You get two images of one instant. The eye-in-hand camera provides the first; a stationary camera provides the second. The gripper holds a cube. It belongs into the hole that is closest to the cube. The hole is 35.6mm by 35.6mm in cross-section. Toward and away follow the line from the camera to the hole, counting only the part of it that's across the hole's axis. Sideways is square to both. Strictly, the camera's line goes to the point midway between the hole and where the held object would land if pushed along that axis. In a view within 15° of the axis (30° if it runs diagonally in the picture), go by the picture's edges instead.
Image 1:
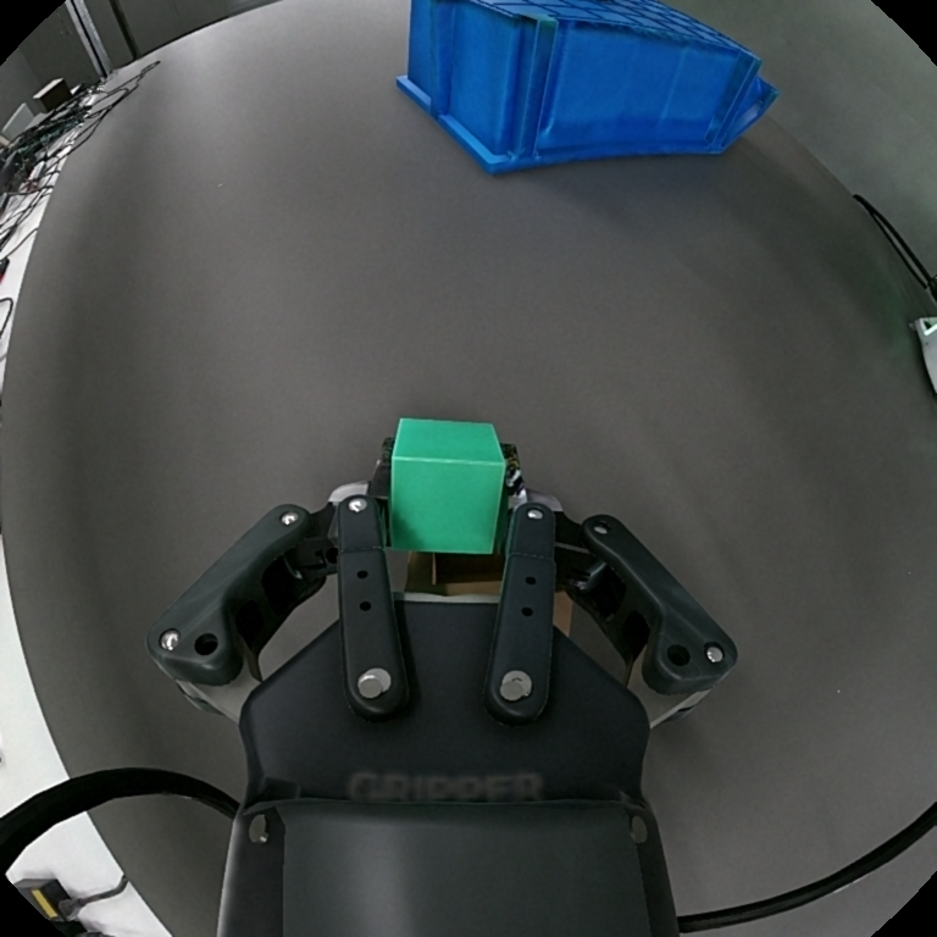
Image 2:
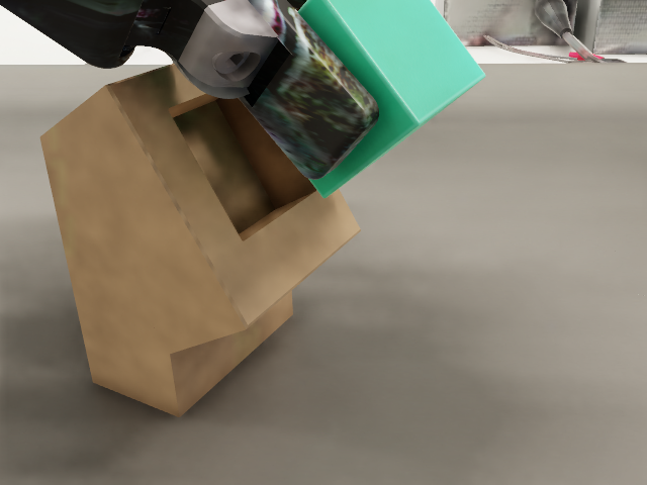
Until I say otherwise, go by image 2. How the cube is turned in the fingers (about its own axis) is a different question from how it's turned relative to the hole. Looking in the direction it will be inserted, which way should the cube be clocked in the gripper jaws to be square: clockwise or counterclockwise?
Clockwise
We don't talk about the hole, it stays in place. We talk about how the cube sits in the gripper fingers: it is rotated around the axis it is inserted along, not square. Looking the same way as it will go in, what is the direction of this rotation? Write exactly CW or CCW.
CCW
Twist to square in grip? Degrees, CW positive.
+2°
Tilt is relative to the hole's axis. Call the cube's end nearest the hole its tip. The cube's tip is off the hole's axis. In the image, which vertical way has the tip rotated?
Down
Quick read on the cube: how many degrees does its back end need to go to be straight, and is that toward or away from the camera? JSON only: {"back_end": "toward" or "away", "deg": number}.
{"back_end": "away", "deg": 6}
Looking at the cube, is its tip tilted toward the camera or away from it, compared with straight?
away
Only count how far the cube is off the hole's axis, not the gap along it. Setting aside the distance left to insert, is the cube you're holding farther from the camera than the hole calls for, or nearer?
Farther
